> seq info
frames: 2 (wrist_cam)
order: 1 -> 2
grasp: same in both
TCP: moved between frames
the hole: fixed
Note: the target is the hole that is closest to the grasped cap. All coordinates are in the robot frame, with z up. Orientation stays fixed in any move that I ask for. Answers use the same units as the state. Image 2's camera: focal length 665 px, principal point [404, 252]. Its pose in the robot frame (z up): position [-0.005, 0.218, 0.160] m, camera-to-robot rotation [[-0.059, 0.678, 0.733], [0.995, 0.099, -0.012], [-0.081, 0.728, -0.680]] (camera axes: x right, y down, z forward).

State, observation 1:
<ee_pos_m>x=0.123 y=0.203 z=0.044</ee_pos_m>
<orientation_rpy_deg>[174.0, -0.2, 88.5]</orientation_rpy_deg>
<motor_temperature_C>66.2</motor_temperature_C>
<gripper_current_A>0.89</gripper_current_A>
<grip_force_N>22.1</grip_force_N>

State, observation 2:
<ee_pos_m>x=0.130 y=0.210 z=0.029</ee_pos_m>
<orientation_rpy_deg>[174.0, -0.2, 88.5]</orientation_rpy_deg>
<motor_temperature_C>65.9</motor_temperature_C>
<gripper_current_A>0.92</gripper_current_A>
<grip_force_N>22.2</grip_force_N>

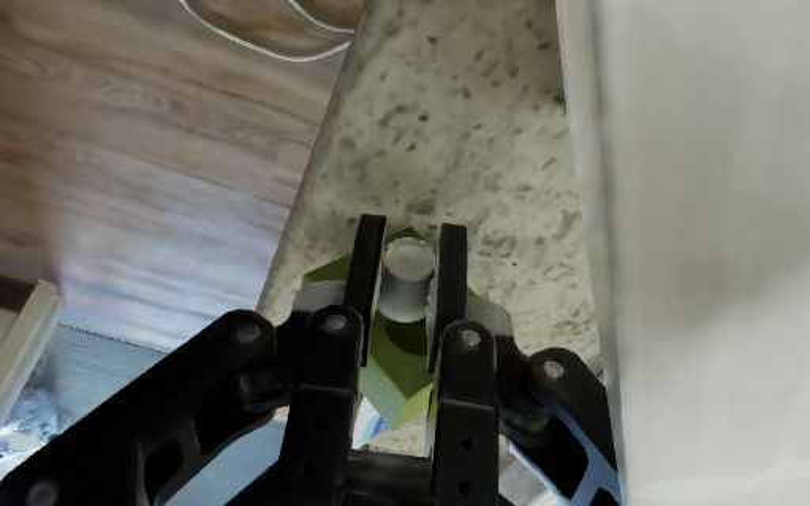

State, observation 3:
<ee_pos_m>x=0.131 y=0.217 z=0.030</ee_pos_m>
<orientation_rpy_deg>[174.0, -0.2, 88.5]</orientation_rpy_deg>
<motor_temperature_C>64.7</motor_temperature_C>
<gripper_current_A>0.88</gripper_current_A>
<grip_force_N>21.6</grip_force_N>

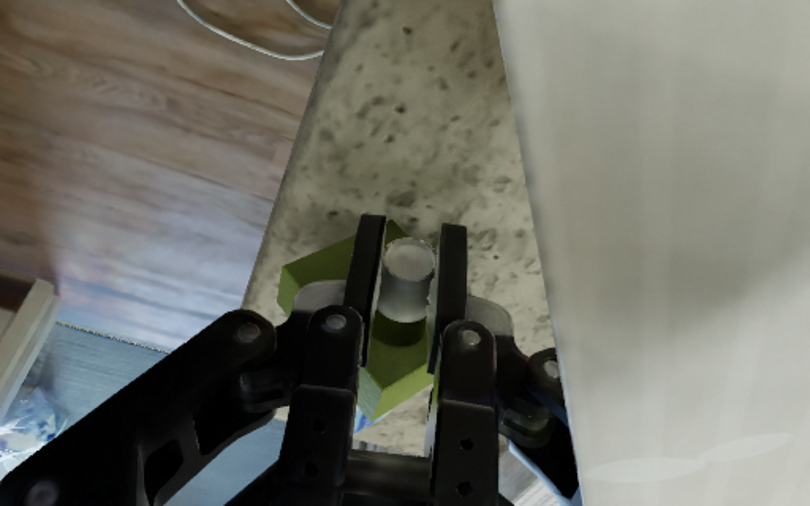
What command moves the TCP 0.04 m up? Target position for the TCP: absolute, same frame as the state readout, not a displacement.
x=0.131 y=0.217 z=0.070
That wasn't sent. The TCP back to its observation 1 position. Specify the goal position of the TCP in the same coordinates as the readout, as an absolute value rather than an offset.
x=0.123 y=0.203 z=0.044
